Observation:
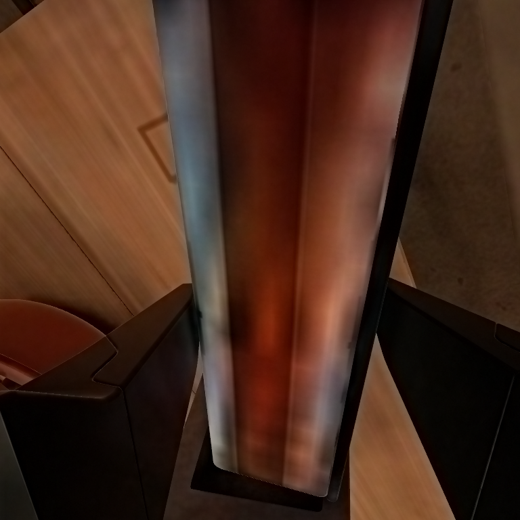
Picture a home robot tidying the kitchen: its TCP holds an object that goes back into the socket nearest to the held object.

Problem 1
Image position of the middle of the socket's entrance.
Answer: (267, 422)
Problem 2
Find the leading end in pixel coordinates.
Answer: (291, 414)
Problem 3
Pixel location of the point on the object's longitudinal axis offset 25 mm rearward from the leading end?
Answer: (294, 369)
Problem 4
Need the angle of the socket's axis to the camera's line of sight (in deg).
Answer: 33
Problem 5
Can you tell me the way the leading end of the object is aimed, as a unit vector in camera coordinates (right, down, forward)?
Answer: [0.00, 0.81, 0.59]
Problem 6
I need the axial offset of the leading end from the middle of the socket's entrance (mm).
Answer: 6.8
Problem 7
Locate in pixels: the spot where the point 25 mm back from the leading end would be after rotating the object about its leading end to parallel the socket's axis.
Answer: (297, 368)
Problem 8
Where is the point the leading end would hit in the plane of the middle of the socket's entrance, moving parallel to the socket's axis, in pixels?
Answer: (290, 425)
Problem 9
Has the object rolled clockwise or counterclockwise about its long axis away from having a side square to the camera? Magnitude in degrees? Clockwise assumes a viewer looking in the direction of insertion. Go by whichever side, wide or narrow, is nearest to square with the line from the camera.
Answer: 9° clockwise
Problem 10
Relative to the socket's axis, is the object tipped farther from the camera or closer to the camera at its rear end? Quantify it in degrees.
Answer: 1° closer
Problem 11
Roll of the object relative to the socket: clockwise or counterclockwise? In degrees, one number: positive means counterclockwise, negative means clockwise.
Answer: -7
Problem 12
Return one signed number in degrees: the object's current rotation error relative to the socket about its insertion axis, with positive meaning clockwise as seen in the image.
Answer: 7
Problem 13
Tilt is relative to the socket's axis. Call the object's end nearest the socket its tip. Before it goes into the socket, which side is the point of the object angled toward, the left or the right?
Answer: It's angled toward the right.
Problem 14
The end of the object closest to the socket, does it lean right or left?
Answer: It leans right.
